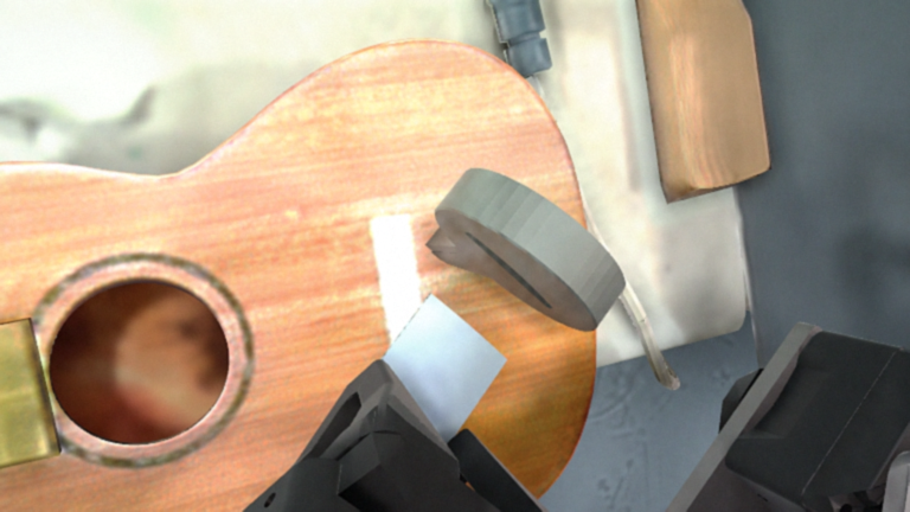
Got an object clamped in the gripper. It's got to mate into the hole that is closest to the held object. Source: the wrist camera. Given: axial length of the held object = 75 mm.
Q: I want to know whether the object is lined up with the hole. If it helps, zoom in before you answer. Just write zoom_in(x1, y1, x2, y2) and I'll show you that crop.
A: zoom_in(380, 200, 630, 450)
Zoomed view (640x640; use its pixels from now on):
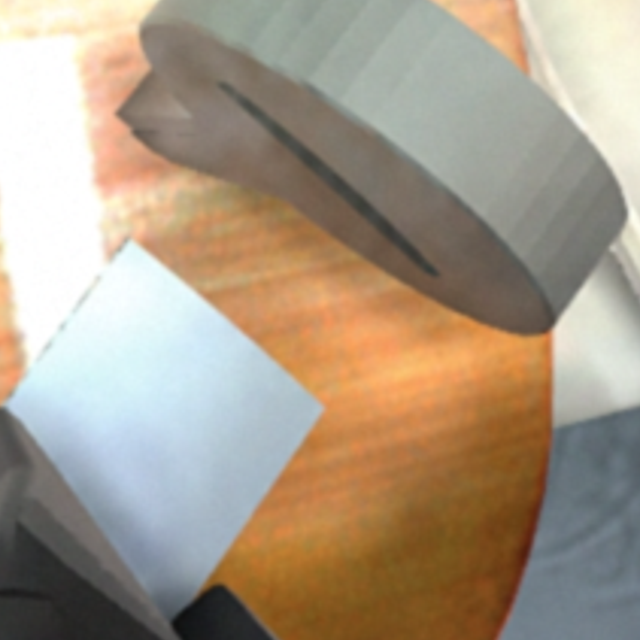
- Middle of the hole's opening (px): (337, 183)
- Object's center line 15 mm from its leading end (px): (157, 424)
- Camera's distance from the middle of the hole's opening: 21.8 cm
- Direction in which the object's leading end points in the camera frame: [0.58, -0.77, 0.25]
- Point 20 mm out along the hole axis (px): (238, 314)
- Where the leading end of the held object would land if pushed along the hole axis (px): (330, 191)

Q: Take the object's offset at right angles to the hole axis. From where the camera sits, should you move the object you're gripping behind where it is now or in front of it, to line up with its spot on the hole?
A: In front

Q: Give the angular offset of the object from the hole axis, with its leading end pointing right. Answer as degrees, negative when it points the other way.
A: -1

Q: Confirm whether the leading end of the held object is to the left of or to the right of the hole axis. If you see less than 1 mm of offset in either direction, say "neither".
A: neither

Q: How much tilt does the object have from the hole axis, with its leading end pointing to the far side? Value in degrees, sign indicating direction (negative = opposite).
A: +4

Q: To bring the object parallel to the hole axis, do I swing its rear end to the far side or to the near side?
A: Far side
